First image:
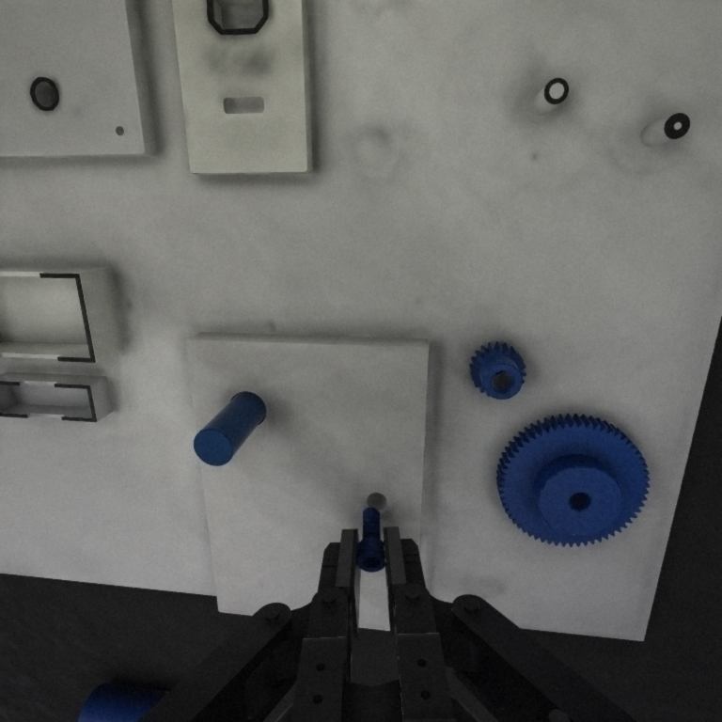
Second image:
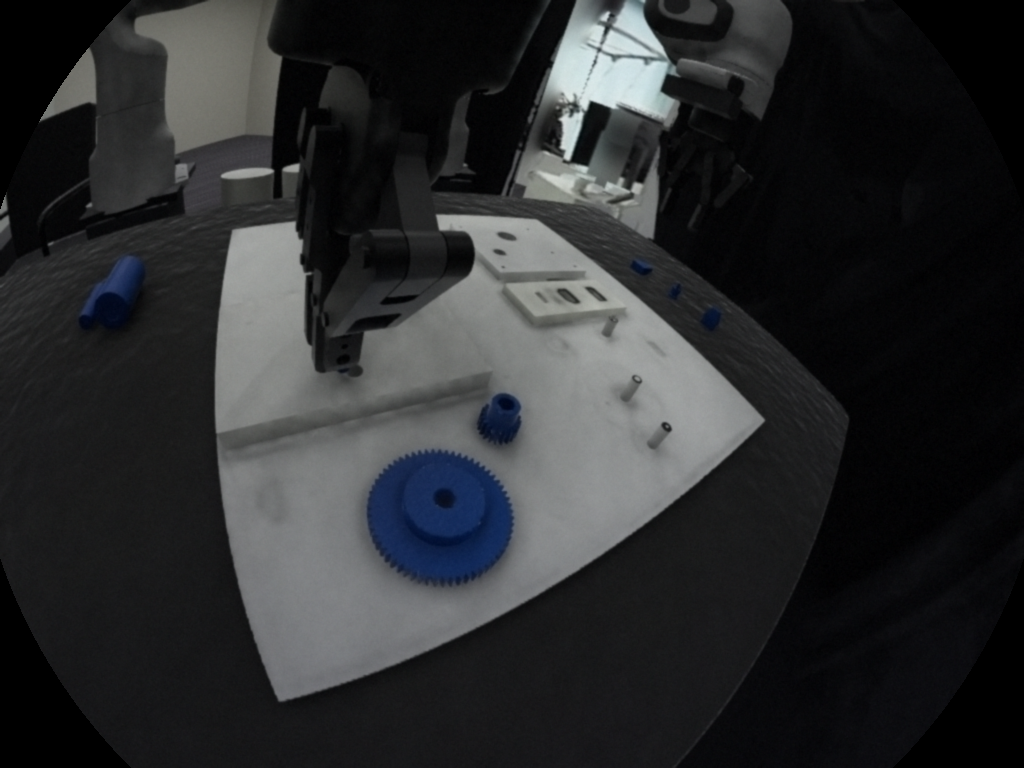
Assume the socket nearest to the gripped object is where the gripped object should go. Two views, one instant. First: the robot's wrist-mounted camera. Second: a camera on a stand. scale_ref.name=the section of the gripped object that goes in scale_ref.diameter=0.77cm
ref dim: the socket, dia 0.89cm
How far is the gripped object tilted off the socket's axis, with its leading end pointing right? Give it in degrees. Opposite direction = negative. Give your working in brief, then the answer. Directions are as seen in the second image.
Leading end at (343, 367)
10 mm back along its center line: (340, 355)
If it were straight, that would be at (342, 352)
The difference has a component of 2.9 px left
At about 1.97 px/mm, that's 2.9 / 1.97 = 1.5 mm
Its back end leans asin(1.5 / 10) = 9° that way, so its leading end points right
Final answer: 9

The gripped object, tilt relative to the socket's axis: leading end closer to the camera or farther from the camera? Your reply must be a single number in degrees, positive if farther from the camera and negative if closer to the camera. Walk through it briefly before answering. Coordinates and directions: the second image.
If it were straight, the gripped object would be seen about 47° from end-on
It's seen about 39° from end-on
Its back end leans 47 - 39 = 8° closer to the camera, so its leading end points farther from the camera
Final answer: 8

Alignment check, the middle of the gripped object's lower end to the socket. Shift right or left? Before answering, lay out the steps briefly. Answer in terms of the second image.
Leading end at (343, 367), socket at (354, 370)
Gap along the axis ≈ 1.3 mm
Pushed straight in, it lands at (343, 369)
Its miss has a component of 10.9 px left
Scale that way ≈ 1.89 px/mm
Offset = 10.9 / 1.89 = 5.8 mm
Final answer: Right

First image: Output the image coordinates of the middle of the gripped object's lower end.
(371, 513)

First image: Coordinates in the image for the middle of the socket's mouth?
(376, 501)

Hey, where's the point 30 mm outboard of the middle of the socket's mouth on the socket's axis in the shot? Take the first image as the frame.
(369, 546)

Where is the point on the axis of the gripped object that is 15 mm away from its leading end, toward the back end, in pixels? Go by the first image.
(371, 539)

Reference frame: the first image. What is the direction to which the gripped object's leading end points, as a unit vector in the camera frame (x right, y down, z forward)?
[0.02, -0.47, 0.88]

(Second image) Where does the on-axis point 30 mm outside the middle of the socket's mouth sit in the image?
(354, 323)

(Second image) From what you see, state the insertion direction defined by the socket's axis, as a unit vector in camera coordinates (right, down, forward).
[-0.27, 0.70, 0.66]

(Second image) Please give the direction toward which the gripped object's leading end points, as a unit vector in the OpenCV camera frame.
[-0.18, 0.57, 0.80]

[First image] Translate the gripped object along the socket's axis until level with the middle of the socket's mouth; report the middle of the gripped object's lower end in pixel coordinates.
(371, 511)
